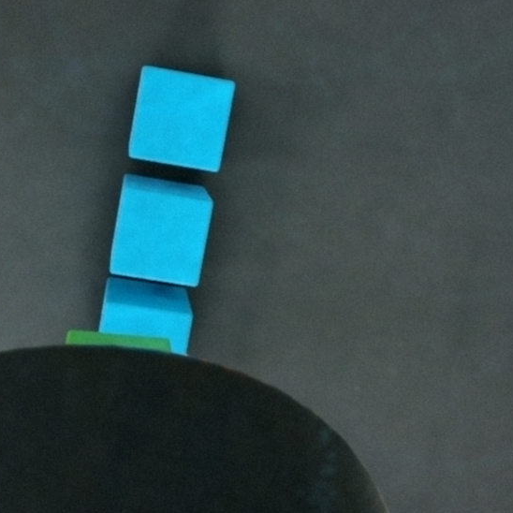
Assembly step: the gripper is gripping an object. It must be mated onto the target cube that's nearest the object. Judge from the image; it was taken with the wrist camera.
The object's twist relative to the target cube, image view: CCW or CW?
CCW
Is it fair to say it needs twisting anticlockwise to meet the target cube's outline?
No
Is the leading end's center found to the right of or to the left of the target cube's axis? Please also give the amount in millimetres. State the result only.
left, 8.7 mm
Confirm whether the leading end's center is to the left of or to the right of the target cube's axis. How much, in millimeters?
left, 8.7 mm
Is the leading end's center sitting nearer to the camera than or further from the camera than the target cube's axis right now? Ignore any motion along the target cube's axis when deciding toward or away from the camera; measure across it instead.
nearer
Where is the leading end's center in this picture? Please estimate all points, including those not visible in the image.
(114, 381)
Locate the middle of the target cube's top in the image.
(142, 349)
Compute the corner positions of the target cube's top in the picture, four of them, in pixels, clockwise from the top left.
(105, 300), (193, 313), (178, 397), (91, 385)
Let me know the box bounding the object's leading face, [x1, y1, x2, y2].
[59, 328, 170, 432]
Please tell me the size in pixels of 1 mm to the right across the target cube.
2.9
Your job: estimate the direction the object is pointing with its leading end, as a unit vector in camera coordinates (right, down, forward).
[-0.05, -0.13, 0.99]
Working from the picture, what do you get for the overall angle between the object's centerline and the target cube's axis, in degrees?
1 degree
